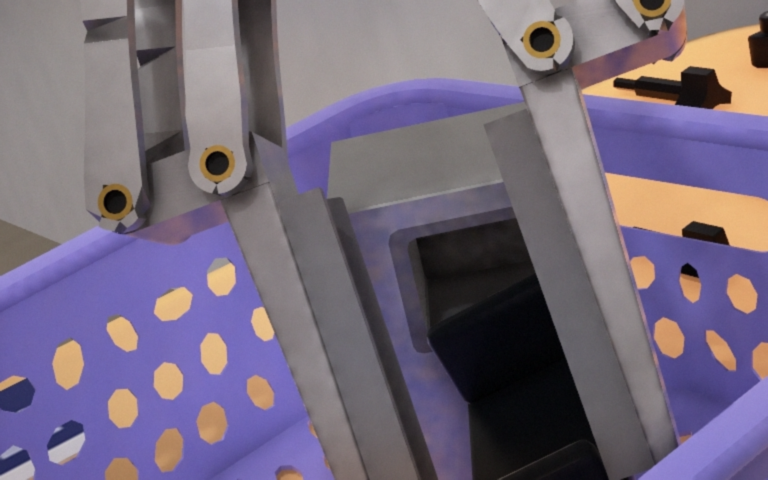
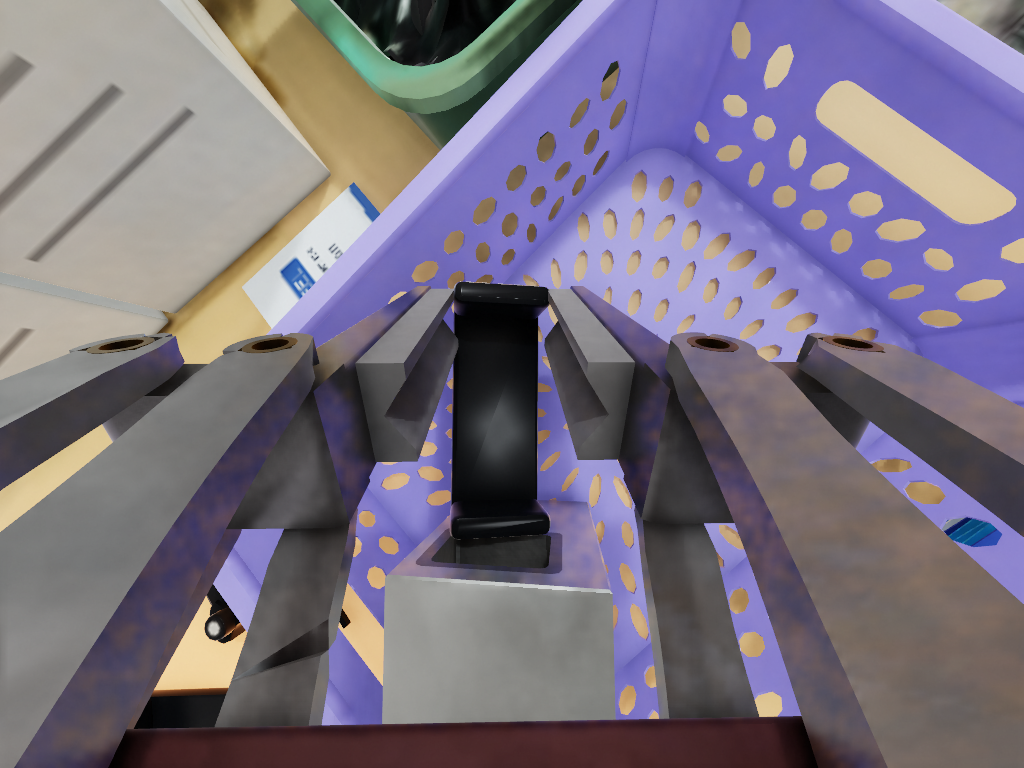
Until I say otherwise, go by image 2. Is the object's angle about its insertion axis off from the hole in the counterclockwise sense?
Yes.
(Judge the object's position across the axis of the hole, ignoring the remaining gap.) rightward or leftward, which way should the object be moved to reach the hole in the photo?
leftward
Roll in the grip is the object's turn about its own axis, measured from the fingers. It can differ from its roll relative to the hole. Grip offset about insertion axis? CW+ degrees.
-8.3°
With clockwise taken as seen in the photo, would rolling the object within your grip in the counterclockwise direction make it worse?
Yes
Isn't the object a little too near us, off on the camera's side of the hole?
No
